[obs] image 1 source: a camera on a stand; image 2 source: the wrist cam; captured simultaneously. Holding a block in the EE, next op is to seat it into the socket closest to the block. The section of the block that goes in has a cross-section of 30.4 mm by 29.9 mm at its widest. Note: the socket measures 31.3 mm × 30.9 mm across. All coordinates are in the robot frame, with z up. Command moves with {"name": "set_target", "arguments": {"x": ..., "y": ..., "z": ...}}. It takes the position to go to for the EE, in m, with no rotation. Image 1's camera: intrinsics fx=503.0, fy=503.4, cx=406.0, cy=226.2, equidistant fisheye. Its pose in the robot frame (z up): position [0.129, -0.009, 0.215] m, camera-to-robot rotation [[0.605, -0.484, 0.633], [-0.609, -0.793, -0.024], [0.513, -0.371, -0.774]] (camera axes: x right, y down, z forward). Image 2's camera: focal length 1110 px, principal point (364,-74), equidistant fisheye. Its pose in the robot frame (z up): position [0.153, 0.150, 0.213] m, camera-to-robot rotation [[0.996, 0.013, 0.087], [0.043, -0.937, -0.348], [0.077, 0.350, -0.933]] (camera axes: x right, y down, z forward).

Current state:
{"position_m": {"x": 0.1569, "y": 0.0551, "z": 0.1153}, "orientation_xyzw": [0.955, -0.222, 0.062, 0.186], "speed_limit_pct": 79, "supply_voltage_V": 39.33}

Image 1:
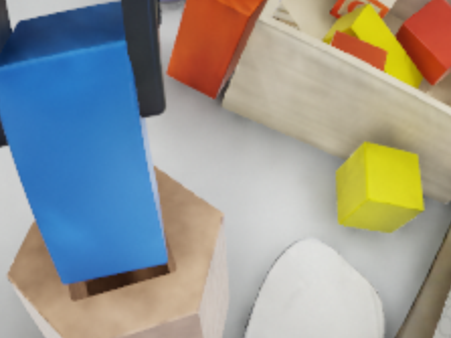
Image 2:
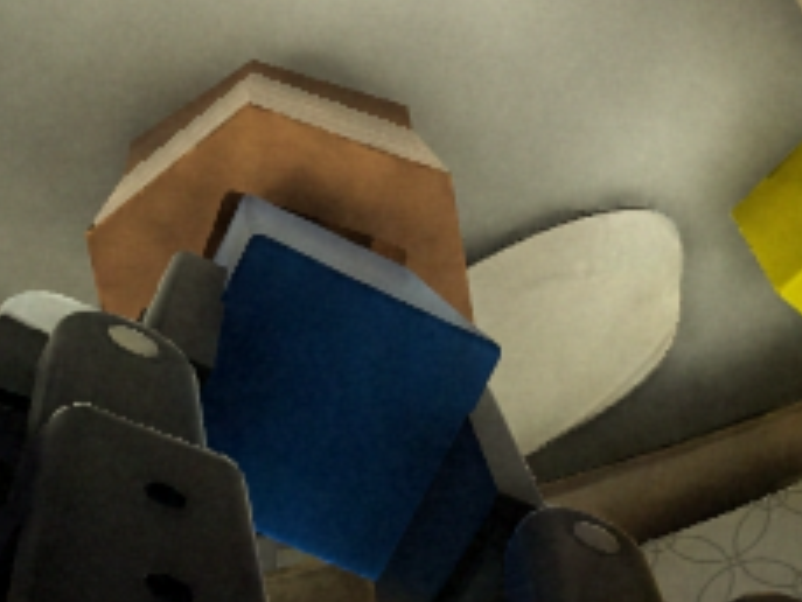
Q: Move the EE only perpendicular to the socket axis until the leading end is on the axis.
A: {"name": "set_target", "arguments": {"x": 0.1566, "y": 0.0554, "z": 0.1152}}
